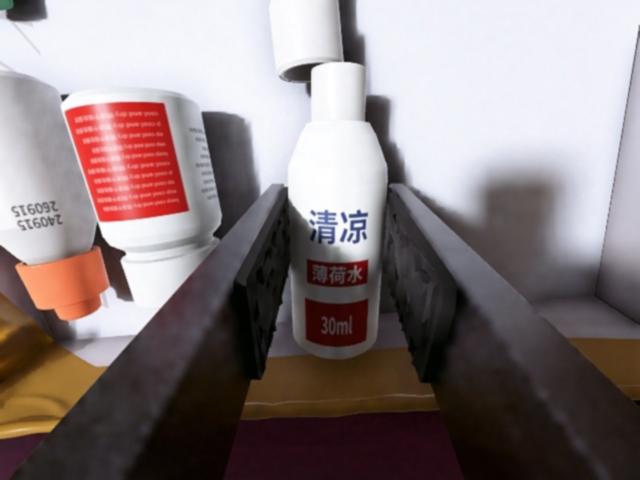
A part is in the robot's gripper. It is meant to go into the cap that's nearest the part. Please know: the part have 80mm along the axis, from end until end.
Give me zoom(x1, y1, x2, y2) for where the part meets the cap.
zoom(170, 0, 490, 320)
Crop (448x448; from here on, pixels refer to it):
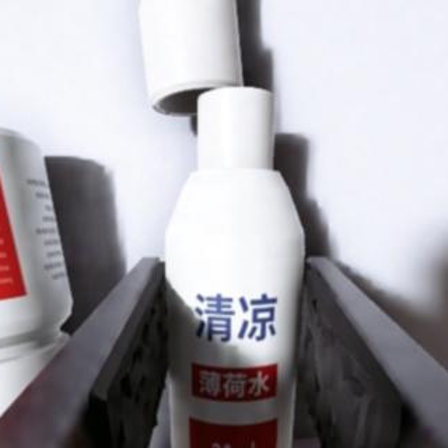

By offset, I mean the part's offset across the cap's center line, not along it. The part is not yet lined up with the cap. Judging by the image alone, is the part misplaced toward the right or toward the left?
Toward the right

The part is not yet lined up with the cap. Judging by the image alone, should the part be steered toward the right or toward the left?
Toward the left

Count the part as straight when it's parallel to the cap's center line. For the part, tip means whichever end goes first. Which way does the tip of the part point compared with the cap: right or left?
Right

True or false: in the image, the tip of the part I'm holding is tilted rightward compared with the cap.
True

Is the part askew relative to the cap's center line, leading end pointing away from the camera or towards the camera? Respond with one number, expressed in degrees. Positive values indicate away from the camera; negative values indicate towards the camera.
-1

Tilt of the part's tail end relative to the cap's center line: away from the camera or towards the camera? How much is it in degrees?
1° away

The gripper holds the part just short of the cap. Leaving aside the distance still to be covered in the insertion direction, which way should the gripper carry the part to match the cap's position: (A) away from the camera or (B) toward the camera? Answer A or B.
A

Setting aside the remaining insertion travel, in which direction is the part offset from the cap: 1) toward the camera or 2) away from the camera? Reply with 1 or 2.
1

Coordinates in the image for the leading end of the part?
(236, 98)

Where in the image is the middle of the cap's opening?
(196, 102)

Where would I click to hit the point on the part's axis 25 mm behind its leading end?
(234, 237)

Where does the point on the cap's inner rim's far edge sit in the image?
(199, 113)

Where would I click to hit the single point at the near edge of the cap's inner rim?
(193, 90)

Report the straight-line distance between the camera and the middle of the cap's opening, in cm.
9.0 cm

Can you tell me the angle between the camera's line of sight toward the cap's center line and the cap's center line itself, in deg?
75

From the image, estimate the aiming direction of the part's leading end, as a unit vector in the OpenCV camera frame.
[0.00, -0.96, -0.29]

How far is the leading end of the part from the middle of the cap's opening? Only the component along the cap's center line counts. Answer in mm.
1.3 mm

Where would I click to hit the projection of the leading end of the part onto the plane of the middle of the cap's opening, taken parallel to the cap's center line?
(235, 90)
